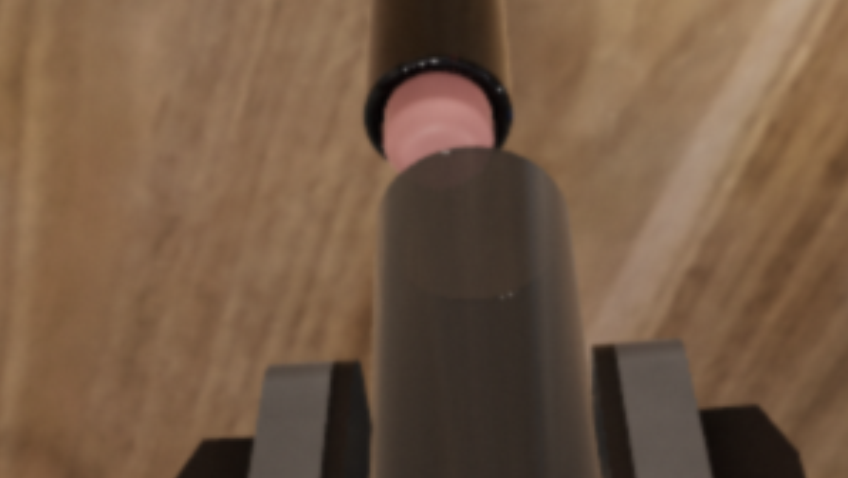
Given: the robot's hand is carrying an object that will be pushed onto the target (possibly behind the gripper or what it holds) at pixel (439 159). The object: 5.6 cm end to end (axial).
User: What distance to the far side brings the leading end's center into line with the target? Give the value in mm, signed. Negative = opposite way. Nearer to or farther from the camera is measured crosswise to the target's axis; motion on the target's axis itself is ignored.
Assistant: 2.2
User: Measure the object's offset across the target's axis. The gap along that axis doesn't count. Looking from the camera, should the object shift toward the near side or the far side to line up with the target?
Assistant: Far side
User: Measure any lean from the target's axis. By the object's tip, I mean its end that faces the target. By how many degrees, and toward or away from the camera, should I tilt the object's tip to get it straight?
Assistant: 3.5 degrees, toward the camera.
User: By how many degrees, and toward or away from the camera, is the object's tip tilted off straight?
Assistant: 3.5 degrees, away from the camera.
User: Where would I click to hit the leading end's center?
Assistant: [472, 226]
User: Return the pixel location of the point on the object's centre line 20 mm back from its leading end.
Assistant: [479, 365]
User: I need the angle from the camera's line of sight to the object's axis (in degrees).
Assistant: 36.5°
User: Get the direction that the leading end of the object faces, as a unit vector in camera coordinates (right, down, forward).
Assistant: [-0.02, -0.60, 0.80]
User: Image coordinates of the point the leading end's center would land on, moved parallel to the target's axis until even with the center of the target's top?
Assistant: [468, 141]
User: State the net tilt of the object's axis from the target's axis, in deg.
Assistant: 3.5°
